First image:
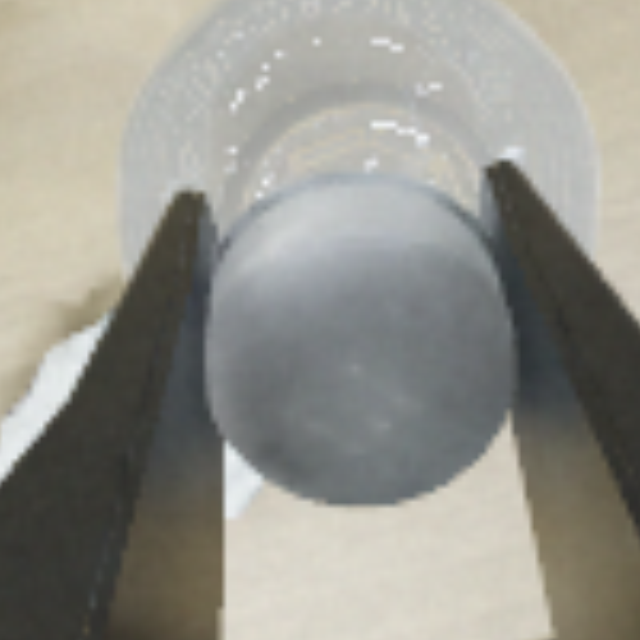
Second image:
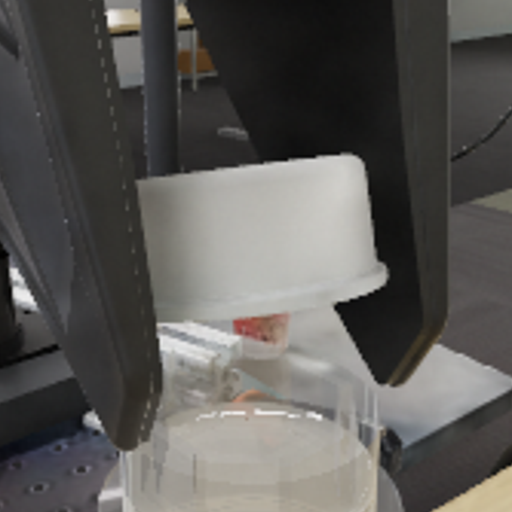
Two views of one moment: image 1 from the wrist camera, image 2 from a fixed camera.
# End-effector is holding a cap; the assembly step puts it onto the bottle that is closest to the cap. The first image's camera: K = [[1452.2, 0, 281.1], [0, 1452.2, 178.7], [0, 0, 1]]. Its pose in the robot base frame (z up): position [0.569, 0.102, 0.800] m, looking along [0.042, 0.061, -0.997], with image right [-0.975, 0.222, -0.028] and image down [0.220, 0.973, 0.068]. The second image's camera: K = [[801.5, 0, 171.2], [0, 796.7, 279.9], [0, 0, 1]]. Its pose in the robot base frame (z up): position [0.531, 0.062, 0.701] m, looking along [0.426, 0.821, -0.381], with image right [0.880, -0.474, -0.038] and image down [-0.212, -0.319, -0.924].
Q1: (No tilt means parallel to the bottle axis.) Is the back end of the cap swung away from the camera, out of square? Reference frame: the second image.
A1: Yes
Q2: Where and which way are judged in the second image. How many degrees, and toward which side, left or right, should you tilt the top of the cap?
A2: 6 degrees, right
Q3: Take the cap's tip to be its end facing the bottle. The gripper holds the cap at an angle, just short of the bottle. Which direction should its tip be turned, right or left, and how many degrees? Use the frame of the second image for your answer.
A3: Left, 6 degrees
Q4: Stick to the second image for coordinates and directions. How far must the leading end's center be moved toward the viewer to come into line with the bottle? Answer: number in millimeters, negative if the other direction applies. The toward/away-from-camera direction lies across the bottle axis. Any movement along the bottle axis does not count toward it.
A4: +6.0
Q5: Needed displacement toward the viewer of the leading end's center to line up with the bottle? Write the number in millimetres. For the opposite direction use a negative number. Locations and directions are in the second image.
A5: +6.0
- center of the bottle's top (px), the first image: (367, 240)
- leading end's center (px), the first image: (355, 315)
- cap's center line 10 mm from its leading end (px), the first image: (359, 365)
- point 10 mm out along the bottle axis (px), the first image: (370, 252)
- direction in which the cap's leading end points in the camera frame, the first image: [0.01, -0.34, 0.94]
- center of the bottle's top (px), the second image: (247, 401)
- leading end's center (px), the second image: (238, 293)
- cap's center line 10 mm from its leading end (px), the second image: (227, 193)
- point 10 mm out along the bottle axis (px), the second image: (247, 308)
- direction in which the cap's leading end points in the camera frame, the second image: [0.12, 0.98, 0.12]
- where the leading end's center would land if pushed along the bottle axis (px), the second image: (239, 371)
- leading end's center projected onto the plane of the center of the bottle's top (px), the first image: (353, 300)
